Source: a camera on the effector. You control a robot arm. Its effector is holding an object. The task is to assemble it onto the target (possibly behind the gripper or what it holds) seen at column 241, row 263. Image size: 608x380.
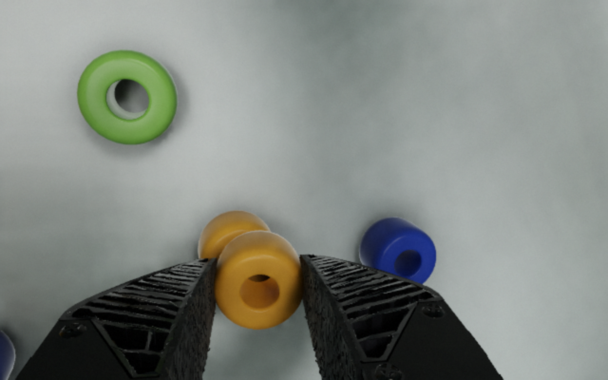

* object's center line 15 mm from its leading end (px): (259, 286)
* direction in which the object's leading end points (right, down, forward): [-0.12, -0.26, 0.96]
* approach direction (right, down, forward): [-0.27, -0.28, 0.92]
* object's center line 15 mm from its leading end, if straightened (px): (267, 287)
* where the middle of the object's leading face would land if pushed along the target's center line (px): (257, 261)
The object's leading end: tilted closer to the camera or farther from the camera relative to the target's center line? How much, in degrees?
farther, 4.2°
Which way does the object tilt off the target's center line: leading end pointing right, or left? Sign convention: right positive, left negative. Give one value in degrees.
8.3
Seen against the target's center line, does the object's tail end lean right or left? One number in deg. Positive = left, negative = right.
8.3
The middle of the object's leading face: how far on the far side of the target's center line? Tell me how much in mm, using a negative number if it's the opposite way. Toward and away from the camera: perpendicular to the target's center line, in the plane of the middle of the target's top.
1.7
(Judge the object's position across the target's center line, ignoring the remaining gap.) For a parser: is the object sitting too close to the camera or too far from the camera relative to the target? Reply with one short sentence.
It is too far from the camera.
